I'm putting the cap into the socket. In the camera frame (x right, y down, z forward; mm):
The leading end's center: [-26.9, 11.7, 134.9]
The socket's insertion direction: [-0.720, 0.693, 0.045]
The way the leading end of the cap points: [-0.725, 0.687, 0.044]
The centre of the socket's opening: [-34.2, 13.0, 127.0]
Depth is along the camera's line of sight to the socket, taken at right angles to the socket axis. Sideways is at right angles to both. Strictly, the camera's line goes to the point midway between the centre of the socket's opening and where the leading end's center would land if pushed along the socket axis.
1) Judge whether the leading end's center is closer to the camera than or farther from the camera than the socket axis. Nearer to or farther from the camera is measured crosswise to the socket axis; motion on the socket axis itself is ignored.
farther
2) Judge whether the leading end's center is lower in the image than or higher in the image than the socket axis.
lower
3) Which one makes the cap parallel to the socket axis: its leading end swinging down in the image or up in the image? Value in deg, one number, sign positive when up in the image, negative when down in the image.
0
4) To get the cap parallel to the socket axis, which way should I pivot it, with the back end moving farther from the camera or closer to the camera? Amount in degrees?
0°
